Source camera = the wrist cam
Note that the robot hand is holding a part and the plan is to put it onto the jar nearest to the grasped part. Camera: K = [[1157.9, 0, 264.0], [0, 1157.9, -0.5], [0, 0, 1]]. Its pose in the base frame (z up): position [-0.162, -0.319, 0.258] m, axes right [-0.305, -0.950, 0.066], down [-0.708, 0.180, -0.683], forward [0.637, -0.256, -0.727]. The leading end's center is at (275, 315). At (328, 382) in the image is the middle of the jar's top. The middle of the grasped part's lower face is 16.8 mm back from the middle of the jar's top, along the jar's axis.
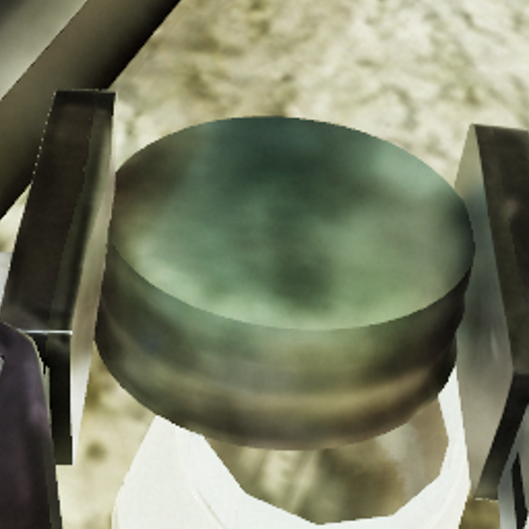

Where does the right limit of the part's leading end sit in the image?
(461, 348)

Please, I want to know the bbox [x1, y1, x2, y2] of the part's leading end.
[92, 213, 457, 452]

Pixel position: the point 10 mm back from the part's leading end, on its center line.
(283, 245)

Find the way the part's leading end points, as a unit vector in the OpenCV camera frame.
[-0.09, 0.92, 0.38]

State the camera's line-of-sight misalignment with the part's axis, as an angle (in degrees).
53

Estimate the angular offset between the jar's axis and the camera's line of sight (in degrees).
26

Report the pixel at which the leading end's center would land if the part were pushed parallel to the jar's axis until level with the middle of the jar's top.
(266, 377)

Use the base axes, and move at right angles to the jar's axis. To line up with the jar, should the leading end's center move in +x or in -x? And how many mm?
3.1 mm -x

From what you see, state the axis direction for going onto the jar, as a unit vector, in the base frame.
[0.00, 0.00, -1.00]

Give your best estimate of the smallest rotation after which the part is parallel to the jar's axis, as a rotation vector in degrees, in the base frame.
[-9, -23, 0]

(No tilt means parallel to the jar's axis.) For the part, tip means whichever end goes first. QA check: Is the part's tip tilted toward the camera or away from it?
The tip is tilted 24° toward the camera.

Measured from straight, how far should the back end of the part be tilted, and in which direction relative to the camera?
24°, toward the camera

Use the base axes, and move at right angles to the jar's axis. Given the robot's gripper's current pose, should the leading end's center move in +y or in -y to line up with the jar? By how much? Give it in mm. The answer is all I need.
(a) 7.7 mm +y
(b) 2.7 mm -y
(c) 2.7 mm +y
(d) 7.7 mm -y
d

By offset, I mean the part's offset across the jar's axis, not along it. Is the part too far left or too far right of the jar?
left

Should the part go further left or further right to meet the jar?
right
